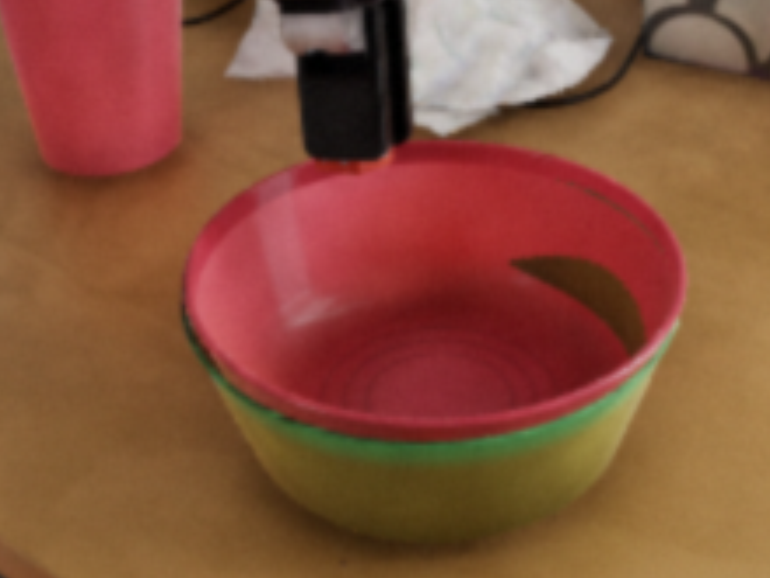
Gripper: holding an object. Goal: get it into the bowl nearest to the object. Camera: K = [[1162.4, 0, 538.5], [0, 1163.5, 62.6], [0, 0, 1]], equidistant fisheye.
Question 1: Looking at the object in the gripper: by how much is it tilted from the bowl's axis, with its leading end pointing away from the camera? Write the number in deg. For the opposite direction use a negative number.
-15.5

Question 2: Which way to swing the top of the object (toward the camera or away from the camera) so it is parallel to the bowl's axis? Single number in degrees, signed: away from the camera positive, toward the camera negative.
-15.5

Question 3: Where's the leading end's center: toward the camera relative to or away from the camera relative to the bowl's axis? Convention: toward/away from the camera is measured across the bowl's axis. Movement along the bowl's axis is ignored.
away

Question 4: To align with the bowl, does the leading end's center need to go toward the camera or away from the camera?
toward

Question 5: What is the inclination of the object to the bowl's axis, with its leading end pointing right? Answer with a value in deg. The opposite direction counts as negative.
1.3
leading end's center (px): (354,167)
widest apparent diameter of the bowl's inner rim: 485 px
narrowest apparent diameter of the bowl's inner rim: 272 px
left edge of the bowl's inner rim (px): (193,269)
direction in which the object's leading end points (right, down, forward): [0.05, 0.99, 0.16]
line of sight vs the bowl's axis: 56.2°
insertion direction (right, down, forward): [-0.01, 0.91, 0.41]
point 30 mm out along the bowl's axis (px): (430,149)
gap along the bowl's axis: 11 mm
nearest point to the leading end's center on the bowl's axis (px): (432,219)
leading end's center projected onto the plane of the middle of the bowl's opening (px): (357,204)
